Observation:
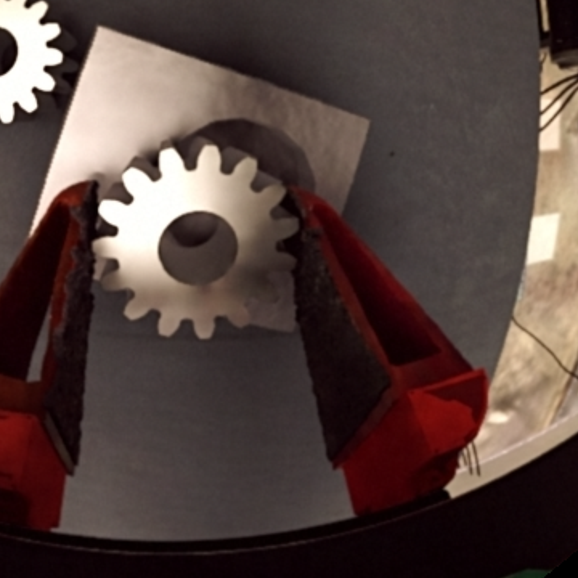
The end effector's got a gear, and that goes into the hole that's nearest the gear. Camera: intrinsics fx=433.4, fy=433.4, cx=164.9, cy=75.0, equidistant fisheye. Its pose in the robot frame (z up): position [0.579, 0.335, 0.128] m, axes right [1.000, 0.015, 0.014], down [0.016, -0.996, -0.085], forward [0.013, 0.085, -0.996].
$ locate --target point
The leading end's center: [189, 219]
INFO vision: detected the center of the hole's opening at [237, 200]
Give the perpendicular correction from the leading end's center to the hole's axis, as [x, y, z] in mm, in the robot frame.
[12.8, 4.3, 0.0]
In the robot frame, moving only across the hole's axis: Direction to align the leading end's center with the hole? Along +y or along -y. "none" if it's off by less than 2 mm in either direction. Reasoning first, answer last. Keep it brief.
Move right ≈ 12.9 mm, along [1.00, 0.02, 0.00]
Move down in the image ≈ -4.1 mm, along [0.02, -1.00, 0.00]
y: 12.9 × 0.02 + -4.1 × -1.0 = 4.4 mm
=> +y
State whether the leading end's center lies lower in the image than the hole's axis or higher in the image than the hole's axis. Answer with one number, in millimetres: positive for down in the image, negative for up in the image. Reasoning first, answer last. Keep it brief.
Leading end at [189, 219], hole at [237, 200]
Gap along the axis ≈ 2.5 mm
Pushed straight in, it lands at [188, 216]
Its miss has a component of 15.3 px down in the image
Scale that way ≈ 3.71 px/mm
Offset = 15.3 / 3.71 = 4.1 mm
=> 4.1
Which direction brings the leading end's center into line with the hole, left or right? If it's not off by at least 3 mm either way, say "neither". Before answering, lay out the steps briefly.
Leading end at [189, 219], hole at [237, 200]
Gap along the axis ≈ 2.5 mm
Pushed straight in, it lands at [188, 216]
Its miss has a component of 49.2 px left
Scale that way ≈ 3.83 px/mm
Offset = 49.2 / 3.83 = 12.8 mm
=> Right
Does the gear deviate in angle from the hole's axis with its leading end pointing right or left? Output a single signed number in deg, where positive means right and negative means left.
0
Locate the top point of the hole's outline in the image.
[238, 117]
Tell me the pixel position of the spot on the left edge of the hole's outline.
[154, 201]
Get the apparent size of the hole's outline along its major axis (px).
164 px
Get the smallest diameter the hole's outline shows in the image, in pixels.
155 px
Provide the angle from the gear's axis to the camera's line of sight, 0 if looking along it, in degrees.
14°
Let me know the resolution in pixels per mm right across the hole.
3.8
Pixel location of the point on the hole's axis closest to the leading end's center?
[239, 202]
